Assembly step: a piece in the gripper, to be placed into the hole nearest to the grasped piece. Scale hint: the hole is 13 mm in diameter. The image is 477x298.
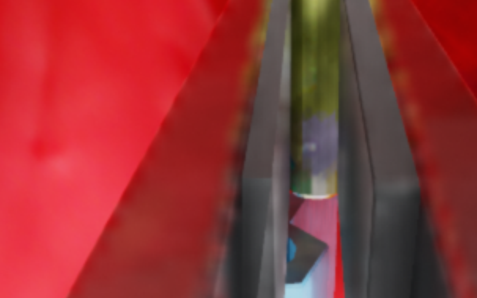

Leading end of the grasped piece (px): (315, 193)
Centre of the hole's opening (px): (249, 248)
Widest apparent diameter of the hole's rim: 93 px
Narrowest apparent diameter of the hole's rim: 45 px
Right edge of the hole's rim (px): (296, 249)
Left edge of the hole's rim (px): (202, 248)
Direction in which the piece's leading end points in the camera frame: [0.00, 0.99, 0.13]
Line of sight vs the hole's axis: 62°
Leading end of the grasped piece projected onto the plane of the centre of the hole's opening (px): (314, 228)
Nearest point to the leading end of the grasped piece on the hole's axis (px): (249, 212)
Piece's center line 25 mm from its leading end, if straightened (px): (319, 20)
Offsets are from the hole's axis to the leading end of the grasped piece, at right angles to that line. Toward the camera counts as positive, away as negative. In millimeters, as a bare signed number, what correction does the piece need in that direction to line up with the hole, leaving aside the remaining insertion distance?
7
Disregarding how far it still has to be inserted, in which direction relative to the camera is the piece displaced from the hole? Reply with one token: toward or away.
away
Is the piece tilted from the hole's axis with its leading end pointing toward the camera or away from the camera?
Toward
